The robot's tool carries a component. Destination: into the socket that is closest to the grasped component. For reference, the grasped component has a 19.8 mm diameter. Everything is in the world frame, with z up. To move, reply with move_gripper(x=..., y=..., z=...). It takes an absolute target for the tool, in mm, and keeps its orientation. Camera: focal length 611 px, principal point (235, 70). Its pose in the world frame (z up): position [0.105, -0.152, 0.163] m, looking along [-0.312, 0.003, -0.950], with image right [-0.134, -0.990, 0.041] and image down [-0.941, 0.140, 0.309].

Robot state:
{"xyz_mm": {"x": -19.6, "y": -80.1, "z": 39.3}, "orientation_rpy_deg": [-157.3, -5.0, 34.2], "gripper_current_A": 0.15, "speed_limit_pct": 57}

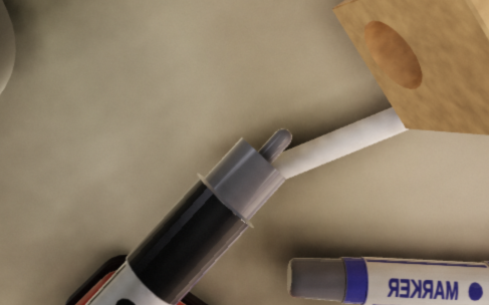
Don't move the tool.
move_gripper(x=-19.6, y=-80.1, z=39.3)
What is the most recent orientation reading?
[-157.3, -5.0, 34.2]
